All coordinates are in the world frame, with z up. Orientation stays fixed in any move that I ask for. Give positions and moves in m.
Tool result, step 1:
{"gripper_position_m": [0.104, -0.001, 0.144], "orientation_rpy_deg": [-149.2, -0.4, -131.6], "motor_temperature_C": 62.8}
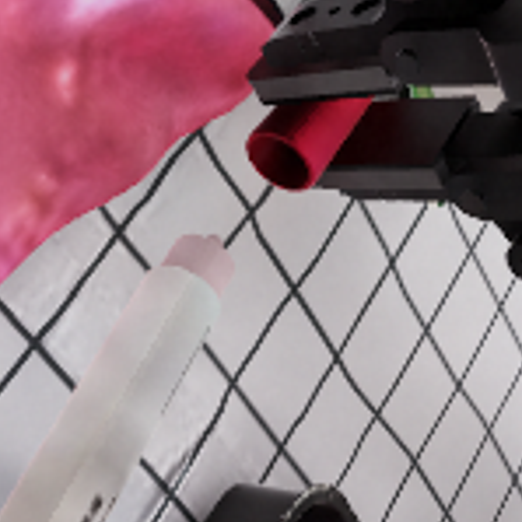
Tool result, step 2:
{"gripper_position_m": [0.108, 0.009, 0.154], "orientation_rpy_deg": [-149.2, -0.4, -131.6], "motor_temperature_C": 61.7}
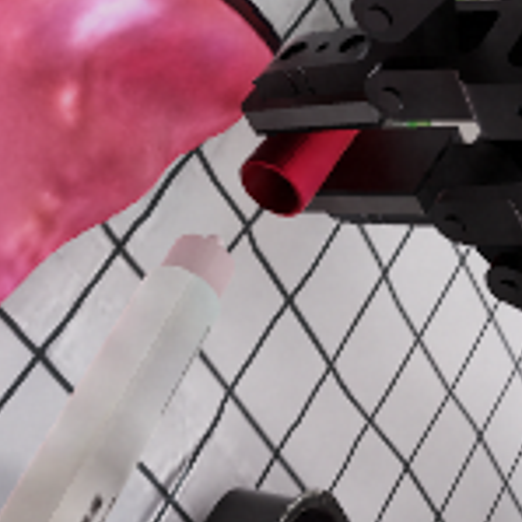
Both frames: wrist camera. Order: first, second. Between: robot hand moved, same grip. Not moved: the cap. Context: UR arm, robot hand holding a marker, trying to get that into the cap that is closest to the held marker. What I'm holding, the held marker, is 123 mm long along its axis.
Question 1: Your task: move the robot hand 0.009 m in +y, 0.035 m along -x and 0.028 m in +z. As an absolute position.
[0.073, 0.018, 0.182]
